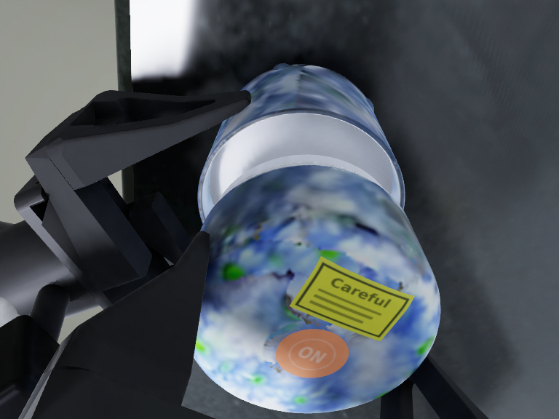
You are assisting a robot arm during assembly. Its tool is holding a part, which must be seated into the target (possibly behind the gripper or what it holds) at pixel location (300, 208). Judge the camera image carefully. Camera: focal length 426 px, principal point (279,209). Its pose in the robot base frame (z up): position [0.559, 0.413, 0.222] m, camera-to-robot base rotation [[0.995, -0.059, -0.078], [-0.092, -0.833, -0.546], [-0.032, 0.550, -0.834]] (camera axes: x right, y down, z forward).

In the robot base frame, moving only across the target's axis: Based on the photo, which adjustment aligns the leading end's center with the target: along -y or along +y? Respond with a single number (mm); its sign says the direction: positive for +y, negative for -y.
+13.8
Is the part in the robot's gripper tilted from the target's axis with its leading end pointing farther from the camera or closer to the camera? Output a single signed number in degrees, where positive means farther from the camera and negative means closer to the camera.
+1
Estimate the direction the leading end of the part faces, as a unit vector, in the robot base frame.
[-0.03, -0.02, -1.00]
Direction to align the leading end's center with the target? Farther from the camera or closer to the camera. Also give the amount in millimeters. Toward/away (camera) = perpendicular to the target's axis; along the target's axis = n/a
13.7 mm closer
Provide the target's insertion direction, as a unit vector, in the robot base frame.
[0.00, 0.00, -1.00]
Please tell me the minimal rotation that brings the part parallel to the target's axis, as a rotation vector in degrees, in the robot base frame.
[1, -2, 0]
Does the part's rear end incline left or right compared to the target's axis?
Right
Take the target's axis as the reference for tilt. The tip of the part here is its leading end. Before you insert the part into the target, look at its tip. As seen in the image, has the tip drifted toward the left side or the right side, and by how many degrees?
The left side, 2 degrees
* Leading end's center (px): (303,239)
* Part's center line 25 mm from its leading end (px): (306,277)
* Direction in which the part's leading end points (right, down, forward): [0.00, -0.53, 0.85]
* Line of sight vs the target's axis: 33°
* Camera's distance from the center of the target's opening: 18.2 cm
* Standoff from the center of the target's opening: 4.2 mm
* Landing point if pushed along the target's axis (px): (303,233)
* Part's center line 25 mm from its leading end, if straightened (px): (304,279)
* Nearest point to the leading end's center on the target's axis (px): (300,213)
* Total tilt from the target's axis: 2°
